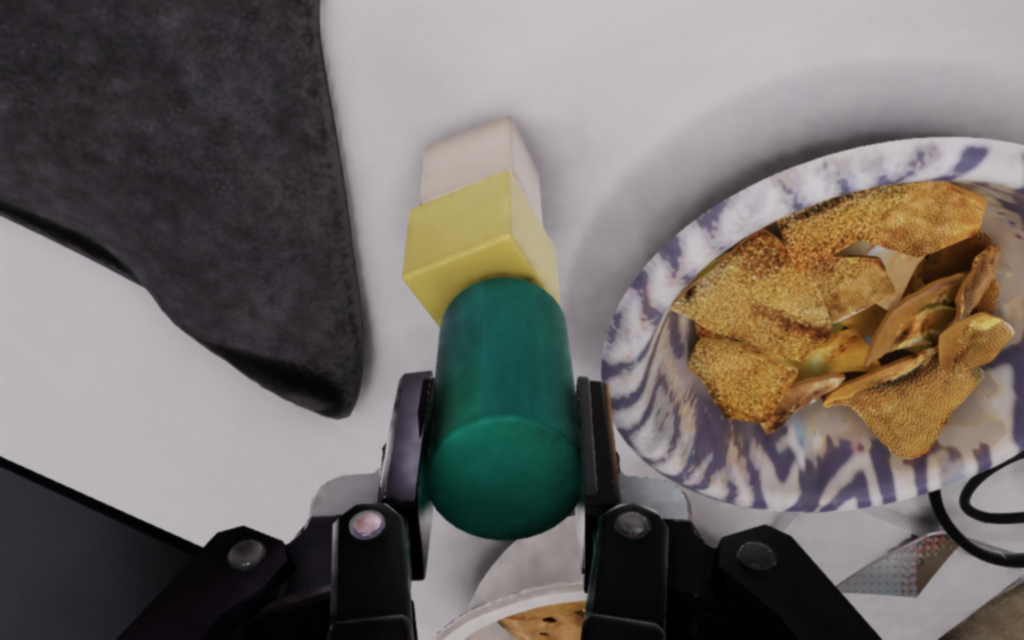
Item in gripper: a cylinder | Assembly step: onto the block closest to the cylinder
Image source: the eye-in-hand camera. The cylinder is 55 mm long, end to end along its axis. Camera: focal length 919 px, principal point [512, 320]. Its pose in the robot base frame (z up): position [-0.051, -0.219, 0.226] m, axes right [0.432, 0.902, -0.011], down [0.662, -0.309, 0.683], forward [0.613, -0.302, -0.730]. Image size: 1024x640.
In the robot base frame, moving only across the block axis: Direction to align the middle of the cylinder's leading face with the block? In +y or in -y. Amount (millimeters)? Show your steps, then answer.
Move right ≈ -5.3 mm, along [0.47, 0.88, 0.00]
Move away from the camera ≈ -4.3 mm, along [0.88, -0.47, 0.00]
y: -5.3 × 0.88 + -4.3 × -0.47 = -2.6 mm
Answer: -y, 2.6 mm
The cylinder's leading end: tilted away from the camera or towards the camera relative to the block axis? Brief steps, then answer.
Leading end at [503, 332]
50 mm back along its center line: [501, 460]
If it were straight, that would be at [499, 503]
The difference has a component of 37.4 px towards the camera
At about 3.08 px/mm, that's 37.4 / 3.08 = 12.1 mm
Its rear end leans asin(12.1 / 50) = 14° that way, so its leading end points away from the camera
Answer: Away
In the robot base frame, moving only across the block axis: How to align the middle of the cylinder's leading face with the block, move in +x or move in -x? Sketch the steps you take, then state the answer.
Move right ≈ -5.3 mm, along [0.47, 0.88, 0.00]
Move away from the camera ≈ -4.3 mm, along [0.88, -0.47, 0.00]
x: -5.3 × 0.47 + -4.3 × 0.88 = -6.3 mm
Answer: -x
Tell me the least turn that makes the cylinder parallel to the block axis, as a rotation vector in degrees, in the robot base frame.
[7, 12, 0]
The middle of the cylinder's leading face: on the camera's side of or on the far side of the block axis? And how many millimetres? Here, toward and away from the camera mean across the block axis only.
Far side, 4.3 mm
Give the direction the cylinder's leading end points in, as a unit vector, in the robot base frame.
[0.21, -0.12, -0.97]
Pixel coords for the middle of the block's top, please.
[483, 298]
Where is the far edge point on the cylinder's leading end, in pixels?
[501, 385]
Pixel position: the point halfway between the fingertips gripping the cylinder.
[506, 412]
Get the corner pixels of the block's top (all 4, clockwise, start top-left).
[399, 276], [511, 234], [562, 319], [457, 355]
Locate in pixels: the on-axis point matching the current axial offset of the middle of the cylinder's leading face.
[481, 318]
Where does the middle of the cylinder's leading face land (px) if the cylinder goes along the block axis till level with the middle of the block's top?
[503, 312]
